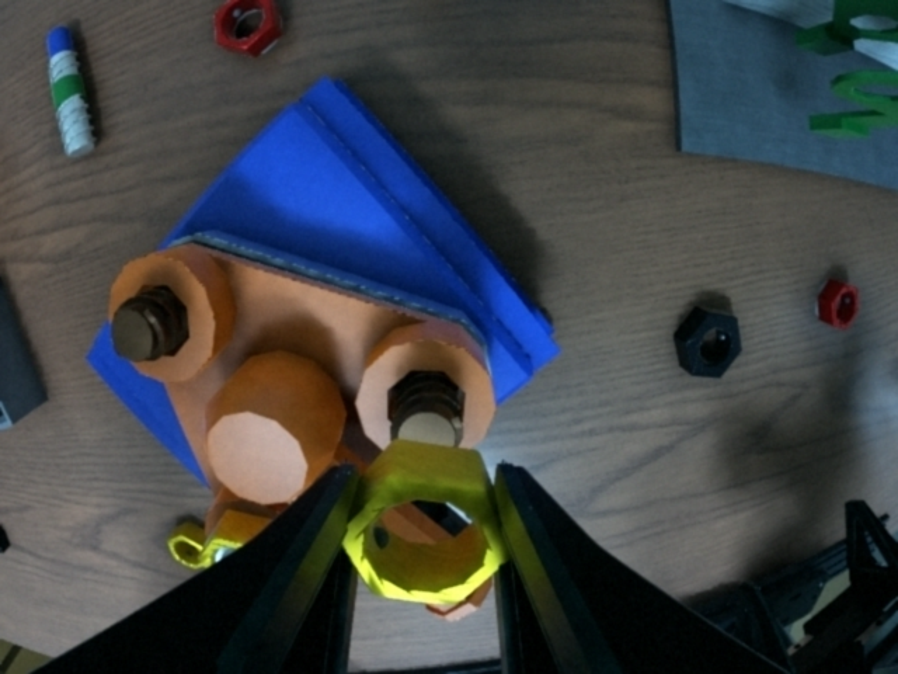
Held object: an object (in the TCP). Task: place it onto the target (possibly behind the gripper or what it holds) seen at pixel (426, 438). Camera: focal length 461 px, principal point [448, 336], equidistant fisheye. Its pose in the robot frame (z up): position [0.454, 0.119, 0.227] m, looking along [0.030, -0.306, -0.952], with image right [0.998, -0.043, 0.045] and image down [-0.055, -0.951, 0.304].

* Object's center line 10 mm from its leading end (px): [425, 530]
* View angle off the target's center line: 30°
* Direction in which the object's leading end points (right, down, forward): [-0.03, -0.23, 0.97]

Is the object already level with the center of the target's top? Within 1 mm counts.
No
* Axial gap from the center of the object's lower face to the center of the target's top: 28 mm
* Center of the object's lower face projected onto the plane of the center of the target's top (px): [426, 438]
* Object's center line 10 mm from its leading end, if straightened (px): [426, 533]

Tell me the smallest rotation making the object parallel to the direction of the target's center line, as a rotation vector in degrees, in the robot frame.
[5, 1, 0]

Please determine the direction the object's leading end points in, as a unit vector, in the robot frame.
[0.02, -0.08, -1.00]

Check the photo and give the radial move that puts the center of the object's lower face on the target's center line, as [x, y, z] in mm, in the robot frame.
[0.2, 0.1, 0.0]

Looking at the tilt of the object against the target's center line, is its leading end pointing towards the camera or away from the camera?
Away

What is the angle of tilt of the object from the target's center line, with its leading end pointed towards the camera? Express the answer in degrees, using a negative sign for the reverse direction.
-5
